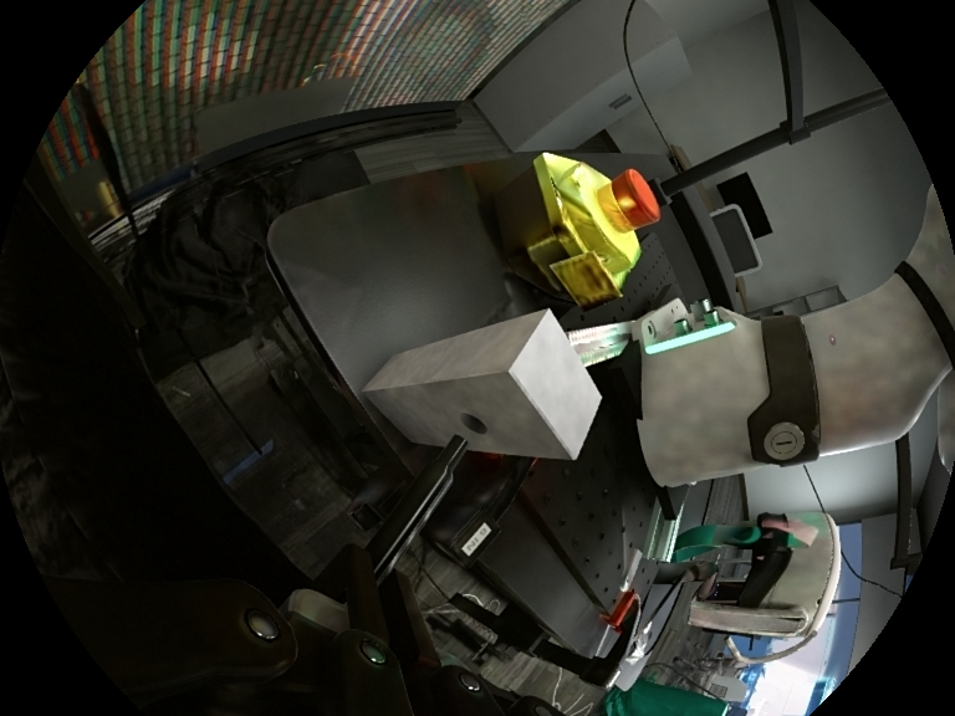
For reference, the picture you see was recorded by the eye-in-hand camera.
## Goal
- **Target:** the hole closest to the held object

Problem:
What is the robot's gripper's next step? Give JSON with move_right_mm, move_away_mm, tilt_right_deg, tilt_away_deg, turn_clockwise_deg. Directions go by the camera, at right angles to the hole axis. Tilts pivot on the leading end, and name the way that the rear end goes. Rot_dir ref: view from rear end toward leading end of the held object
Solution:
{"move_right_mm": 0.3, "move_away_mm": 8.6, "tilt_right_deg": 0, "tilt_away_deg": 0, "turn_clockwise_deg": 0}

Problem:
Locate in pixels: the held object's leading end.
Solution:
[461, 440]

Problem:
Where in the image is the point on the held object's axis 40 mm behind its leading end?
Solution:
[388, 546]

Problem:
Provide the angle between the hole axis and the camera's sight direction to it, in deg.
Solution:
66°

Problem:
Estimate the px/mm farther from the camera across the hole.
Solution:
1.1

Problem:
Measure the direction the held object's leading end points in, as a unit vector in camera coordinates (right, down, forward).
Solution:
[0.50, -0.67, 0.55]

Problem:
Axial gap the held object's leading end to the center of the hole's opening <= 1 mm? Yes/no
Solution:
No

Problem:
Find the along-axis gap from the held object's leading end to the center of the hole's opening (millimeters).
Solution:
10.9 mm

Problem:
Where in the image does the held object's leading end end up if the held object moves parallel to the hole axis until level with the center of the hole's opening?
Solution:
[478, 414]
